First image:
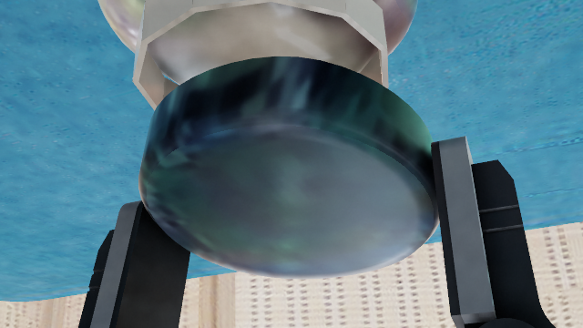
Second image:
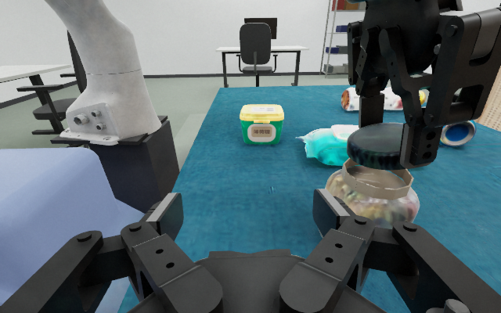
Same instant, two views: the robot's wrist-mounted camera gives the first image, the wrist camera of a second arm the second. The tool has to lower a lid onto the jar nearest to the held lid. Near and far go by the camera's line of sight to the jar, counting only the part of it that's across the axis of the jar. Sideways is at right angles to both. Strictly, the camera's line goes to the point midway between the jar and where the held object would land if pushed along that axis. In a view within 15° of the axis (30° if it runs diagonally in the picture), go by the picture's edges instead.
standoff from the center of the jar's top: 20 mm
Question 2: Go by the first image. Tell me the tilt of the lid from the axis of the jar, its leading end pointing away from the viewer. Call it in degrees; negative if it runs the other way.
10
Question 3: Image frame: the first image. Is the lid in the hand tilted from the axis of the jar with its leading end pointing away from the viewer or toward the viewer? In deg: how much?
10 deg away
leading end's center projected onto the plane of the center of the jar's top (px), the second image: (379, 167)
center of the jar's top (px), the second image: (376, 170)
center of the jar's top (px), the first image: (263, 84)
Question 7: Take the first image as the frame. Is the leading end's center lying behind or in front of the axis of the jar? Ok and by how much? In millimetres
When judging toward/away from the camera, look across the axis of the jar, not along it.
3 mm behind
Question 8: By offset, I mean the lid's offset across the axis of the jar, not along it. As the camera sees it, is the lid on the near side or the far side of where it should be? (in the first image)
the far side
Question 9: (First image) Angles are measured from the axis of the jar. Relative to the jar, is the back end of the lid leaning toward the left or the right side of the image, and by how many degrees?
Toward the left side, 4 degrees
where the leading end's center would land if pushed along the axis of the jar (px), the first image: (290, 90)
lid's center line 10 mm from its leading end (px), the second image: (385, 141)
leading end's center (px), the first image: (293, 162)
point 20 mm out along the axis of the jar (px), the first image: (264, 159)
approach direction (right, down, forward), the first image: [-0.03, -0.90, 0.43]
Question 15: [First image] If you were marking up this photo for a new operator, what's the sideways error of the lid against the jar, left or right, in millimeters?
Right, 7 mm
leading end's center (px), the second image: (384, 150)
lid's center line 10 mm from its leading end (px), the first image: (291, 199)
